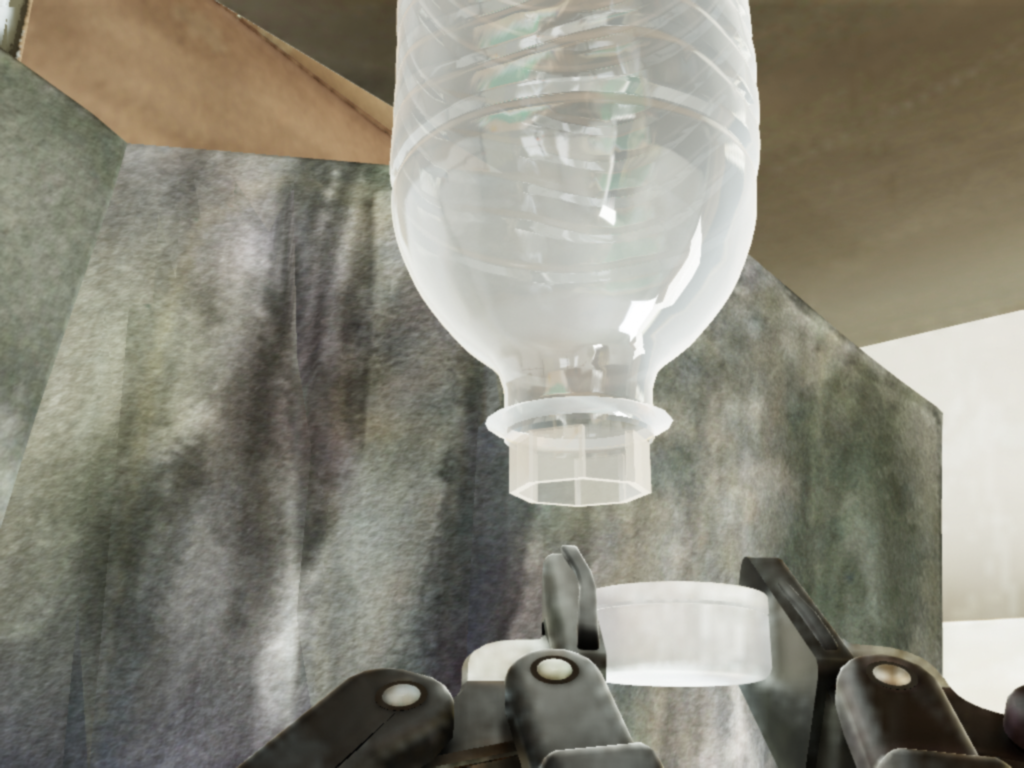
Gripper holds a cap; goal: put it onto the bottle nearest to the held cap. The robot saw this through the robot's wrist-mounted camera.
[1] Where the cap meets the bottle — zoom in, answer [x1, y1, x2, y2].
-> [420, 248, 940, 768]
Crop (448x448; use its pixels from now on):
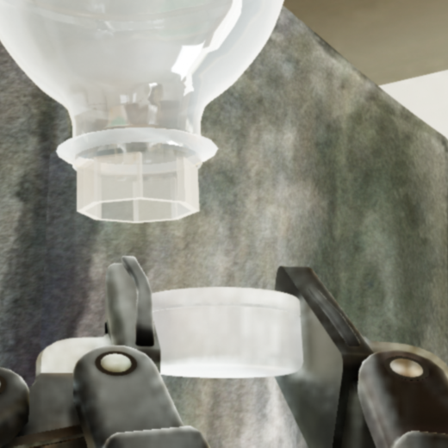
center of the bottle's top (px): (138, 211)
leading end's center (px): (217, 301)
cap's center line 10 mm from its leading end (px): (219, 358)
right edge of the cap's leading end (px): (298, 301)
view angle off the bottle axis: 78 deg
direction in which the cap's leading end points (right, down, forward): [0.02, -0.93, 0.37]
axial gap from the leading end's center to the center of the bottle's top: 17.4 mm
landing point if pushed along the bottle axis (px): (213, 206)
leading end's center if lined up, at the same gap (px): (140, 303)

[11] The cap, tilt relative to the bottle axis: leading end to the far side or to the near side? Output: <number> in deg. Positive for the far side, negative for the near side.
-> +3

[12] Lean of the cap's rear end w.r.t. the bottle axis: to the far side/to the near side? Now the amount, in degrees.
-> near side, 3 deg

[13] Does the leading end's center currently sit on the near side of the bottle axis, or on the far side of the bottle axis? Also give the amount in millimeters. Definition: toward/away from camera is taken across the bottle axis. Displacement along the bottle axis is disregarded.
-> near side, 2.9 mm

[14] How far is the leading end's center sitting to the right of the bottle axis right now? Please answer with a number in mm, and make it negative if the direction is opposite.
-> +14.1

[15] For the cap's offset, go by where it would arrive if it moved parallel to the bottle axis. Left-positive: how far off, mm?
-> -14.1 mm

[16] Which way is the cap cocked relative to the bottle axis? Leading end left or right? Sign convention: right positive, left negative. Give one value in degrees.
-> +1
